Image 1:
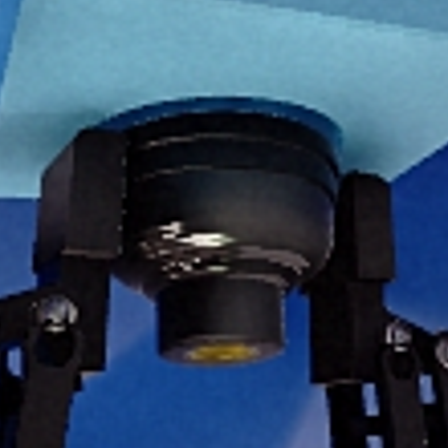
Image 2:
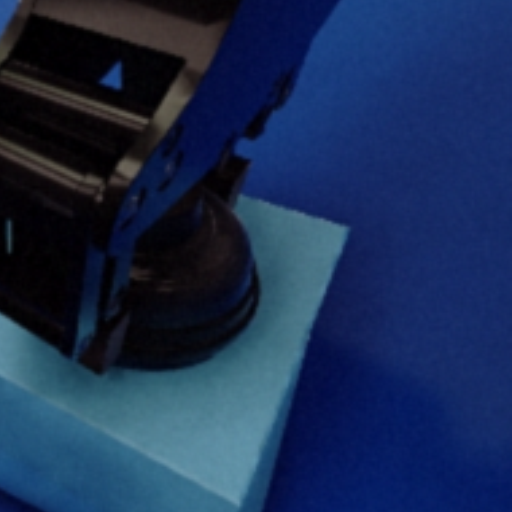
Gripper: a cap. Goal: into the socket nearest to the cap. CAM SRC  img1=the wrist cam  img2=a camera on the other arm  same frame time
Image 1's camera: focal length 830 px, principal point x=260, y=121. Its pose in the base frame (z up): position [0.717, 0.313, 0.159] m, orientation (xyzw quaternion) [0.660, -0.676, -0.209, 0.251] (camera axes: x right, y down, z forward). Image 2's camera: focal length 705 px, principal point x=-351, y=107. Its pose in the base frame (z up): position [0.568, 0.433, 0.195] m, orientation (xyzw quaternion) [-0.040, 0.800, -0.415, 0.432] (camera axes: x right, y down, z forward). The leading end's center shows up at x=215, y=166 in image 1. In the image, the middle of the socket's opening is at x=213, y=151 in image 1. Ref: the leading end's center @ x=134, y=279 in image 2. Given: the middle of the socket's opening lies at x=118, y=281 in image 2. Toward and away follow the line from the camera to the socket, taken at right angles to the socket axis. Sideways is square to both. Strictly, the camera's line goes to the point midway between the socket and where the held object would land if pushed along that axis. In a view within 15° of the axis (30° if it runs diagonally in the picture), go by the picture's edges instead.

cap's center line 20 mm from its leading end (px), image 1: x=219, y=281
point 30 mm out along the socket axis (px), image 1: x=220, y=335
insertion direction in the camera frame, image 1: [-0.06, -0.92, 0.39]
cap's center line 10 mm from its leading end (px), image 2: x=136, y=250
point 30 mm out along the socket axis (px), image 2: x=137, y=190
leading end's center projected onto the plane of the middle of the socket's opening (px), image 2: x=133, y=283
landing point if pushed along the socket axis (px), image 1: x=214, y=157
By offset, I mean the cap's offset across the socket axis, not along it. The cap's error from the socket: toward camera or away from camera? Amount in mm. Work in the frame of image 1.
Away from camera, 3 mm.
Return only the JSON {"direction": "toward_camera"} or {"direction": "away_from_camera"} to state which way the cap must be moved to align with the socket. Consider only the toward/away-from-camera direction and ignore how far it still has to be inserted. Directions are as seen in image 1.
{"direction": "toward_camera"}
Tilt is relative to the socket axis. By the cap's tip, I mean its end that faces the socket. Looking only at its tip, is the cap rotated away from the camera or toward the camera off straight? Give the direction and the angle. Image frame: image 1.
Away from the camera, 4.7°
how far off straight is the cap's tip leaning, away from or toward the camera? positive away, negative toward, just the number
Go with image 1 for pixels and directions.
+4.7°
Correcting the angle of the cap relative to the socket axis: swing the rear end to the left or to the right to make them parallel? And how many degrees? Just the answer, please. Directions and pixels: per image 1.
0.1 degrees right
